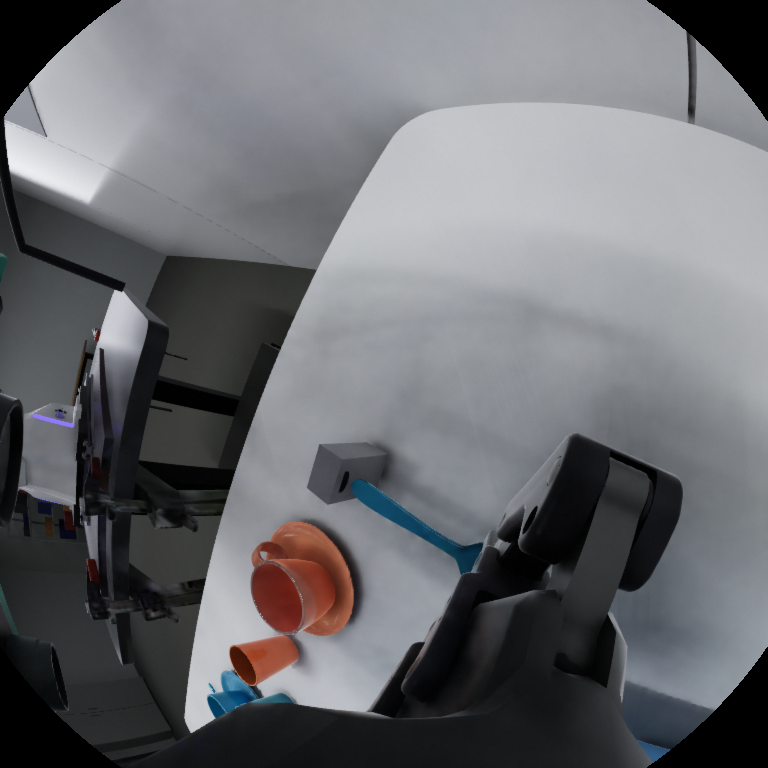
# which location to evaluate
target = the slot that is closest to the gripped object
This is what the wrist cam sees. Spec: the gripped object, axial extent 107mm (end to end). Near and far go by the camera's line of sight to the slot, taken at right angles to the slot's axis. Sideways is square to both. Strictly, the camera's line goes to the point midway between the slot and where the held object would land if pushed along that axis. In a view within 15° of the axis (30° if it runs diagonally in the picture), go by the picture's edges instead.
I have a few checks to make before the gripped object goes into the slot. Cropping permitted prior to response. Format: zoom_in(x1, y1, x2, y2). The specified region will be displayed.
zoom_in(310, 430, 430, 550)
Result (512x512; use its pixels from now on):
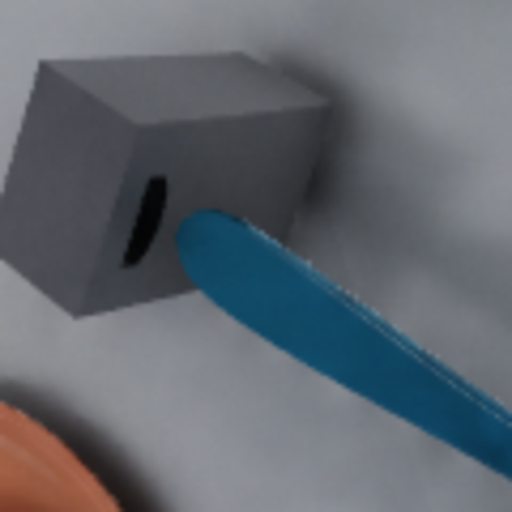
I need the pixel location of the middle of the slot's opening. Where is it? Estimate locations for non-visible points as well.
(148, 221)
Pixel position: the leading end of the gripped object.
(183, 227)
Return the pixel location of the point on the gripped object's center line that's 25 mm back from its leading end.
(324, 319)
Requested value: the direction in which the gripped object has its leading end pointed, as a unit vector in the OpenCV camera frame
[-0.76, -0.31, 0.56]
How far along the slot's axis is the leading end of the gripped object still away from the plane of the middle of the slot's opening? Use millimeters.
3.6 mm
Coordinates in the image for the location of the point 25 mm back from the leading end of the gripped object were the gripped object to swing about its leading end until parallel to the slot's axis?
(322, 320)
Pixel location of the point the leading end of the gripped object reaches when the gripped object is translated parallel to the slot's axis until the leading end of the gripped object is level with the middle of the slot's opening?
(164, 215)
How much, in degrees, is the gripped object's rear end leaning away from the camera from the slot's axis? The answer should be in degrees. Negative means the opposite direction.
1
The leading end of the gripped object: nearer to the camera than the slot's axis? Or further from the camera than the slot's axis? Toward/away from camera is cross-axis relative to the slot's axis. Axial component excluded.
Further
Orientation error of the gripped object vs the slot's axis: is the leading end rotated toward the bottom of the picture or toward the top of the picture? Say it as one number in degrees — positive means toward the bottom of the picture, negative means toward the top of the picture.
0
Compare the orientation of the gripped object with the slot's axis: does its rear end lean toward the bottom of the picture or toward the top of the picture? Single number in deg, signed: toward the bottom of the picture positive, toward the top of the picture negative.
0
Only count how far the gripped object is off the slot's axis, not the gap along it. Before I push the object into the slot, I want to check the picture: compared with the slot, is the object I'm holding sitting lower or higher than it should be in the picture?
higher
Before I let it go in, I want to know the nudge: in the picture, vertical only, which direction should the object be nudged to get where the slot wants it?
Down
